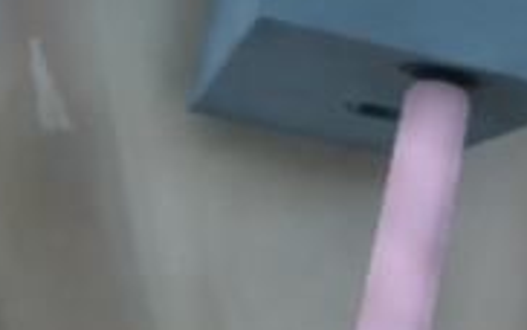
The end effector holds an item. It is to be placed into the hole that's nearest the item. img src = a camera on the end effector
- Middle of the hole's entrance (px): [444, 75]
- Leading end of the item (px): [440, 88]
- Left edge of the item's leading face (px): [408, 82]
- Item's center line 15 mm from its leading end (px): [417, 202]
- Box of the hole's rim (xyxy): [406, 64, 482, 85]
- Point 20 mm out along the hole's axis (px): [415, 233]
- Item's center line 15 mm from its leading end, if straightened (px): [418, 206]
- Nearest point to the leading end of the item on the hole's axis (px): [441, 88]
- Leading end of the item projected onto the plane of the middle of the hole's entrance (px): [442, 75]

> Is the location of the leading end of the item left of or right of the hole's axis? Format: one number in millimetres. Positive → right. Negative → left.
-0.2

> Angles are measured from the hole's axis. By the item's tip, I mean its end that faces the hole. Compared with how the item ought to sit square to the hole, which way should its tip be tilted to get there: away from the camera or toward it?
Toward it
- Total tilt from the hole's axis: 9°
